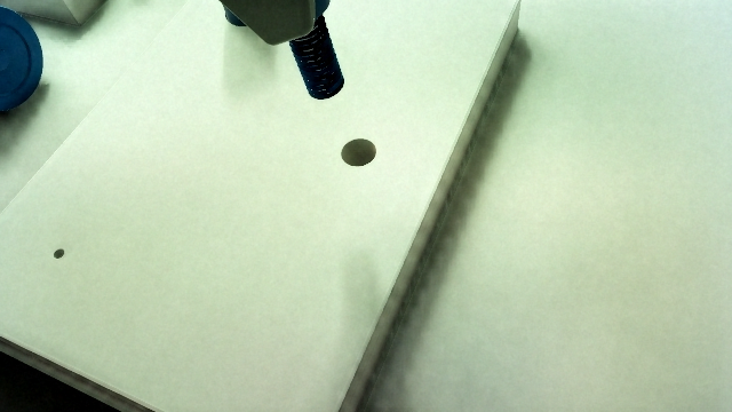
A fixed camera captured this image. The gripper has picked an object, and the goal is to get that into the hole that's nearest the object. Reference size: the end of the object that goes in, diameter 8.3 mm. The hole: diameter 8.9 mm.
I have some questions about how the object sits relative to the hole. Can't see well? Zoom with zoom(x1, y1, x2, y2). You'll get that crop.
zoom(230, 0, 480, 250)
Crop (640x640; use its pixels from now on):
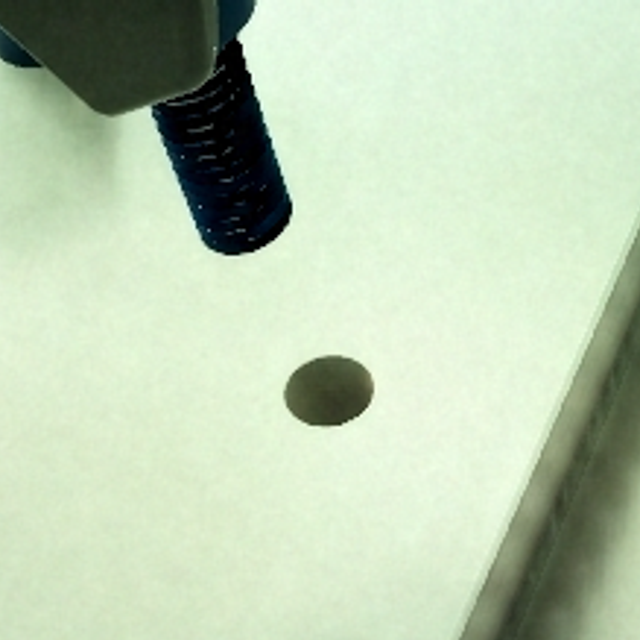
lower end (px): (247, 223)
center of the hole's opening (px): (329, 390)
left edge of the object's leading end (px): (199, 236)
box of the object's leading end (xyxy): [200, 189, 294, 258]
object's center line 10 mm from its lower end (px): (215, 128)
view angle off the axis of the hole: 40 degrees
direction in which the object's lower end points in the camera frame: [0.20, 0.58, 0.79]
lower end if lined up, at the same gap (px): (288, 184)
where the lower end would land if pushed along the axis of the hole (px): (295, 425)
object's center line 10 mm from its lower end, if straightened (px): (224, 130)

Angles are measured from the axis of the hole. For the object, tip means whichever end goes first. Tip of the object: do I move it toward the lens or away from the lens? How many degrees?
Away from the lens, 3°

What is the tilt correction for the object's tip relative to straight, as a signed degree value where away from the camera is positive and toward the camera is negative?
+3°

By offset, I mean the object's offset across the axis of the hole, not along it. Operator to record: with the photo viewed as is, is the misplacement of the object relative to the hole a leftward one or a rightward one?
Leftward

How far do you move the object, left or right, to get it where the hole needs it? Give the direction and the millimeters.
4 mm right

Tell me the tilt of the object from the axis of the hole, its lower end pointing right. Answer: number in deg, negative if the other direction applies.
+4

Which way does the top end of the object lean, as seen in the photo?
Left

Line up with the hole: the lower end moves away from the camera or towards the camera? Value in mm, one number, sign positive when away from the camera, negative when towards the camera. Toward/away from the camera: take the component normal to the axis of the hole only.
+3

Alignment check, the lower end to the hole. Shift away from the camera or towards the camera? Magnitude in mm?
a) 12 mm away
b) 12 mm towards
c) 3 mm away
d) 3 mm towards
c
